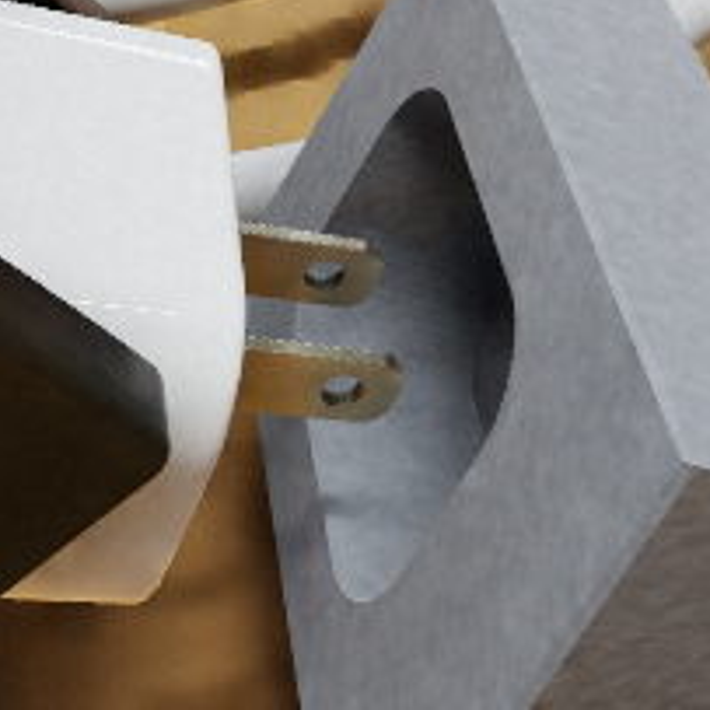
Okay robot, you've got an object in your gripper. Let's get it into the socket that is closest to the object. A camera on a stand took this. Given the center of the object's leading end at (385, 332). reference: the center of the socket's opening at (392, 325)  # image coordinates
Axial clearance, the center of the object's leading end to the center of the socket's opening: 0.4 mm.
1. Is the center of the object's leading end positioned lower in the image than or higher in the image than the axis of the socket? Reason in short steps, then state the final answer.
Leading end at (385, 332), socket at (392, 325)
Gap along the axis ≈ 0.4 mm
Pushed straight in, it lands at (391, 333)
Its miss has a component of 8.5 px toward the bottom of the picture
Scale that way ≈ 12.88 px/mm
Offset = 8.5 / 12.88 = 0.7 mm
Answer: lower
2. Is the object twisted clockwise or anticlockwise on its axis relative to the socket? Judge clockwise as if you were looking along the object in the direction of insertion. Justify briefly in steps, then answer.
Across its leading end, its midline runs from (372, 359) to (399, 305)
Matched to the socket, that would run from (373, 361) to (399, 302)
So it's rolled about 6° clockwise
Answer: clockwise
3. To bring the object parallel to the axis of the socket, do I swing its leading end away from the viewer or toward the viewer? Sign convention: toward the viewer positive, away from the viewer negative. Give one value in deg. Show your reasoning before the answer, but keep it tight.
If it were straight, the object would be seen about 67° from end-on
It's seen about 71° from end-on
Its back end leans 71 - 67 = 4° away from the viewer, so its leading end points toward the viewer
Answer: -4
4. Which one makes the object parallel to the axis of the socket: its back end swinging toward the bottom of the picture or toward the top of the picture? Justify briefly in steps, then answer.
Leading end at (385, 332)
20 mm back along its center line: (123, 298)
If it were straight, that would be at (137, 267)
The difference has a component of 33.5 px toward the bottom of the picture
At about 14.03 px/mm, that's 33.5 / 14.03 = 2.4 mm
Its back end leans asin(2.4 / 20) = 7° that way, so its leading end points toward the top of the picture
Answer: up
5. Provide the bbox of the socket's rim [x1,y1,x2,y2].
[294, 88, 513, 600]
